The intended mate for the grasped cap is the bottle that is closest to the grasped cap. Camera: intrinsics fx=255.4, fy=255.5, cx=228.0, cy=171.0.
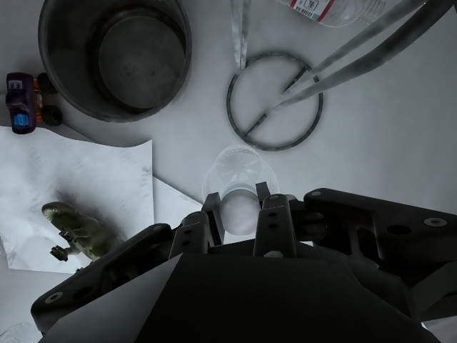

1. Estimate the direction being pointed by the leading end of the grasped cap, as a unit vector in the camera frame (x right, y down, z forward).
[0.03, -0.27, 0.96]

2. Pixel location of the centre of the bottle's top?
x=240, y=204

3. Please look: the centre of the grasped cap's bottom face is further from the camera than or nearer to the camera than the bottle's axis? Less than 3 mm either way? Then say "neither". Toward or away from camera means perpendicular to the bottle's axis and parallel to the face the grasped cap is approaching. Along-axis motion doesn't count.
neither

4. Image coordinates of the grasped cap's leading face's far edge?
x=242, y=229

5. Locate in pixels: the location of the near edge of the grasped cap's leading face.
x=239, y=189

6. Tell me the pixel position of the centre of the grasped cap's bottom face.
x=240, y=209

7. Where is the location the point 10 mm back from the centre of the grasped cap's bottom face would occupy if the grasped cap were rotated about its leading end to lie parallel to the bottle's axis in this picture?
x=241, y=214

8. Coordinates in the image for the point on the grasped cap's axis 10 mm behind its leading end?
x=241, y=216

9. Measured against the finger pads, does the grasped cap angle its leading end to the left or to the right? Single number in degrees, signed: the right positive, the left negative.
0.2

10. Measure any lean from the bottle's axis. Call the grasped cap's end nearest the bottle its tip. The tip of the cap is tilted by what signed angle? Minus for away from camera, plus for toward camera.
+6.2°

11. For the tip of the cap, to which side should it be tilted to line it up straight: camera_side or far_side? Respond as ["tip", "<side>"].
["tip", "far_side"]

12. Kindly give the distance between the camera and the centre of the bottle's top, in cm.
17.4 cm

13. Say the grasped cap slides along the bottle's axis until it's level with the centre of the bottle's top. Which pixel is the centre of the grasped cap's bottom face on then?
x=240, y=204
